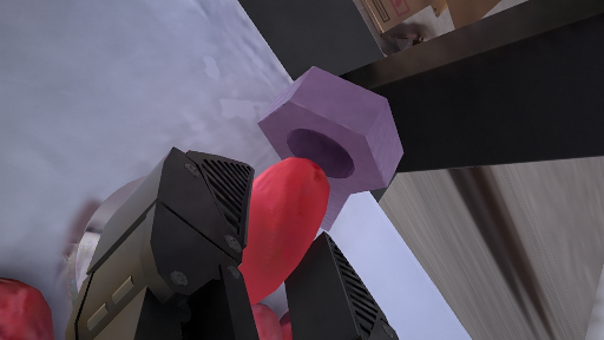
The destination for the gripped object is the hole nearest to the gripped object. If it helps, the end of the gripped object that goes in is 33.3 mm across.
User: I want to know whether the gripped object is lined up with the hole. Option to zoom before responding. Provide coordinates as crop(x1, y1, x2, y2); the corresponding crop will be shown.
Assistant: crop(180, 90, 390, 300)
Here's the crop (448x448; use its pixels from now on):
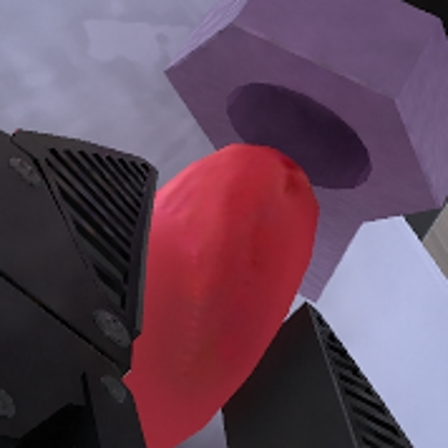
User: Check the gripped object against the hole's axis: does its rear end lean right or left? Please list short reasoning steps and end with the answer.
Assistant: Leading end at (287, 161)
50 mm back along its center line: (139, 357)
If it were straight, that would be at (163, 369)
The difference has a component of 27.6 px left
At about 5.25 px/mm, that's 27.6 / 5.25 = 5.3 mm
Its rear end leans asin(5.3 / 50) = 6° that way, so its leading end points right
Answer: left
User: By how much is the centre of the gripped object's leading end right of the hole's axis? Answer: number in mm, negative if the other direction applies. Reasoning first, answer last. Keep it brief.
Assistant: Leading end at (287, 161), hole at (296, 139)
Gap along the axis ≈ 5.8 mm
Pushed straight in, it lands at (299, 140)
Its miss has a component of 3.2 px right
Scale that way ≈ 4.67 px/mm
Offset = 3.2 / 4.67 = 0.7 mm
Answer: 0.7
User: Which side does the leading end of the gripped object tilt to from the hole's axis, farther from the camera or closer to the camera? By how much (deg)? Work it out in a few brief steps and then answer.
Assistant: If it were straight, the gripped object would be seen about 63° from end-on
It's seen about 76° from end-on
Its rear end leans 76 - 63 = 13° farther from the camera, so its leading end points closer to the camera
Answer: 13° closer
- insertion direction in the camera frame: [0.47, -0.77, 0.43]
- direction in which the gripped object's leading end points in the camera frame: [0.59, -0.78, 0.22]
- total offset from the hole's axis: 0.7 mm
